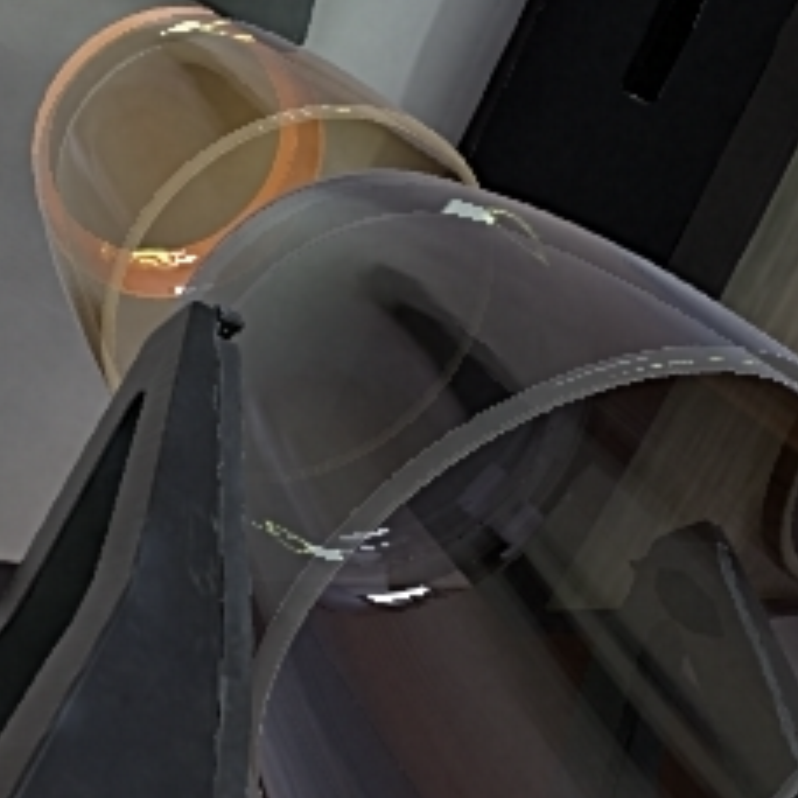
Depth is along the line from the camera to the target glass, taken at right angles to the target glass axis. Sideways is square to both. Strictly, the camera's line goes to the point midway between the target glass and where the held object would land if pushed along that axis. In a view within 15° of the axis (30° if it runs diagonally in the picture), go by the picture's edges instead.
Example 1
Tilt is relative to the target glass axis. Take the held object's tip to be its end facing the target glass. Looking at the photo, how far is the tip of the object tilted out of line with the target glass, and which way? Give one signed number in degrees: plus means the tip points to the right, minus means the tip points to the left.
2.4°
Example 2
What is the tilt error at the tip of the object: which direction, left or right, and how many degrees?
Right, 2.4°
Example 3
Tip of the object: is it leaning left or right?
Right.
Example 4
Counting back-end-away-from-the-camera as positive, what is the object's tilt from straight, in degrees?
-12.9 degrees
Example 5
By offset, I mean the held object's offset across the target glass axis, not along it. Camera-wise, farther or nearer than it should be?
Nearer
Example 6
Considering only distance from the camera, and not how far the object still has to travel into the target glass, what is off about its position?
It is too close to the camera
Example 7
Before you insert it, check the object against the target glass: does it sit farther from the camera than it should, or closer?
Closer
